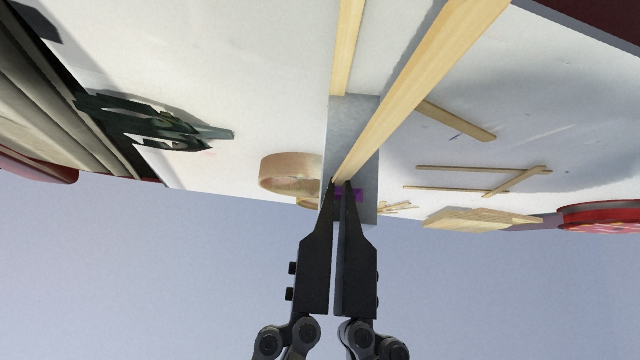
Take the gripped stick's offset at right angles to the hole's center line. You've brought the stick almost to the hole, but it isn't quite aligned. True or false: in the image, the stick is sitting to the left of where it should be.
True
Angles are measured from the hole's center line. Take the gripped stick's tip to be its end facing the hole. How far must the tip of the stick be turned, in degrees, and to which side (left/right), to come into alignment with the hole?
3.7 degrees, right
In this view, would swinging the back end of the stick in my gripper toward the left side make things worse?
No
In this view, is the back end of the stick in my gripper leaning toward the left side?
No
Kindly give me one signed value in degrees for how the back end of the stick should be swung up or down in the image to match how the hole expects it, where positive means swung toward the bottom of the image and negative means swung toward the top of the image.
-2.4°
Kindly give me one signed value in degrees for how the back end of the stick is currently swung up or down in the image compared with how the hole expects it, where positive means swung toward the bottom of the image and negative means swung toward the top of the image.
+2.4°
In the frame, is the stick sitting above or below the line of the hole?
Above
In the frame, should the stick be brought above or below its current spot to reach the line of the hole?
Below
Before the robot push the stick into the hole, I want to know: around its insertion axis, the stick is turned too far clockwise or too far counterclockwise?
Too far counterclockwise
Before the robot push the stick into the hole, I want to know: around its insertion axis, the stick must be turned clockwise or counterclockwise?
Clockwise
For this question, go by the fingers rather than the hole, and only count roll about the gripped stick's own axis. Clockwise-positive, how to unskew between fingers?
+20.6°
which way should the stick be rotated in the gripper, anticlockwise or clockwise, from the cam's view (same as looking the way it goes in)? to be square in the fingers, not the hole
clockwise
